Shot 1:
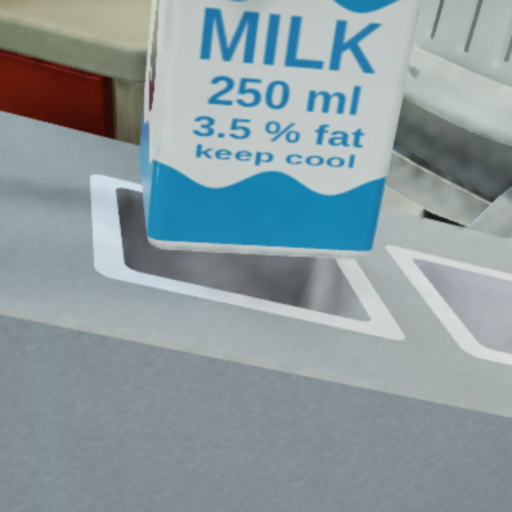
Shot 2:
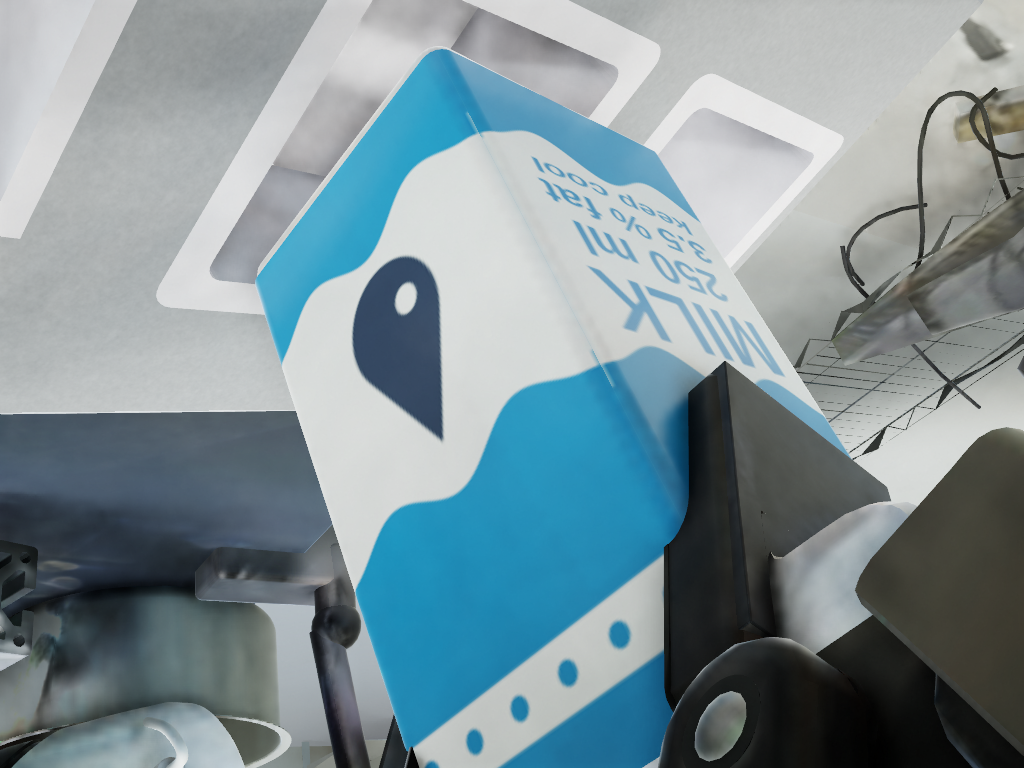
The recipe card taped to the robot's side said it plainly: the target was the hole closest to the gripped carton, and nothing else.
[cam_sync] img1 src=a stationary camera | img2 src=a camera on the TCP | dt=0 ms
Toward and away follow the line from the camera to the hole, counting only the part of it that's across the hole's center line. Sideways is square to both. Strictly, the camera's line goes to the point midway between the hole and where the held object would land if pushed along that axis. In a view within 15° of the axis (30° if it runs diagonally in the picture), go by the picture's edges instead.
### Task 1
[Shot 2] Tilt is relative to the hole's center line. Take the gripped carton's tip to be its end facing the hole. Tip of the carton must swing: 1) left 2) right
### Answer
1
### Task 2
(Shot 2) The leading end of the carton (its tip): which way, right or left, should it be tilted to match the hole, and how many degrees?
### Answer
Left, 8.8°
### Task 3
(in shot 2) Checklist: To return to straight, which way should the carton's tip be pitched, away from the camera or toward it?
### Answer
The tip should be pitched 7.4° toward the camera.
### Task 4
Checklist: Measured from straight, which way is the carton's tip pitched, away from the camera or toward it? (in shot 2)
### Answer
The tip is pitched 7.4° away from the camera.
